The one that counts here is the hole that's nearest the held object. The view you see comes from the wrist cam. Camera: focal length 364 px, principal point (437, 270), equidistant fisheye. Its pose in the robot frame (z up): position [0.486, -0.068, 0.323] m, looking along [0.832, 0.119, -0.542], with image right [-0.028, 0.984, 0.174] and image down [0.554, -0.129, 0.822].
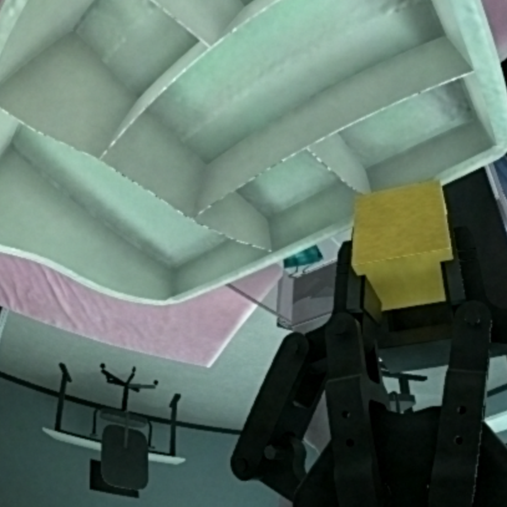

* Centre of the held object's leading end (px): (417, 270)
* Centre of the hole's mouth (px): (422, 292)
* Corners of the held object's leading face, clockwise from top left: (378, 246), (451, 233), (461, 298), (379, 311)
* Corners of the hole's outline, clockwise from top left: (383, 267), (453, 256), (466, 320), (388, 332)
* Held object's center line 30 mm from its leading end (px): (401, 228)
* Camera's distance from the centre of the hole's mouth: 17.9 cm
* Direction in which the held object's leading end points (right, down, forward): [0.15, 0.54, 0.83]
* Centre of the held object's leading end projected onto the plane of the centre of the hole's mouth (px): (421, 292)
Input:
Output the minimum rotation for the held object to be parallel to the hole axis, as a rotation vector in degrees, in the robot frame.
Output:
[0, 1, -5]
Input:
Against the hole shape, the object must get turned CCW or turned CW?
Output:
CCW
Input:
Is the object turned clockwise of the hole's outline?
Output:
Yes.
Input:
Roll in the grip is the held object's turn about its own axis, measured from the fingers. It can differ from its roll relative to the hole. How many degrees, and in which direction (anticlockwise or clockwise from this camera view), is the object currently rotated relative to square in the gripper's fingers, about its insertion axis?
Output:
4°, anticlockwise
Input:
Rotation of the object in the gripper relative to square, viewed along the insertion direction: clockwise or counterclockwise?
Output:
Counterclockwise
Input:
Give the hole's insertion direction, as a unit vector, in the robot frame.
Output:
[1.00, 0.10, 0.00]
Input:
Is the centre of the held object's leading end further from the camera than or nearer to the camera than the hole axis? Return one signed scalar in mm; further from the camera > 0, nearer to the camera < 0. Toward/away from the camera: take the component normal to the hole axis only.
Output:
0.3
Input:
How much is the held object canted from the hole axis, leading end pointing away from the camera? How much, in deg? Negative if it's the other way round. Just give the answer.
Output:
-2
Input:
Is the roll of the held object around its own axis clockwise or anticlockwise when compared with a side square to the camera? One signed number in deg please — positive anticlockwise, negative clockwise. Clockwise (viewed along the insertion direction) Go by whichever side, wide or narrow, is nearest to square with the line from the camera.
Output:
-13
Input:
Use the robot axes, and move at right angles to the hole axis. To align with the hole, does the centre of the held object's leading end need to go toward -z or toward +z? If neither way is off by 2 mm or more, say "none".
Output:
none
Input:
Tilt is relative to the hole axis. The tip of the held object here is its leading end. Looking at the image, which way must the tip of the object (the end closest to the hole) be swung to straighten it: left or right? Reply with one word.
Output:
left
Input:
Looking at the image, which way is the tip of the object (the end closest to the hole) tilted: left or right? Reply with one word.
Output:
right
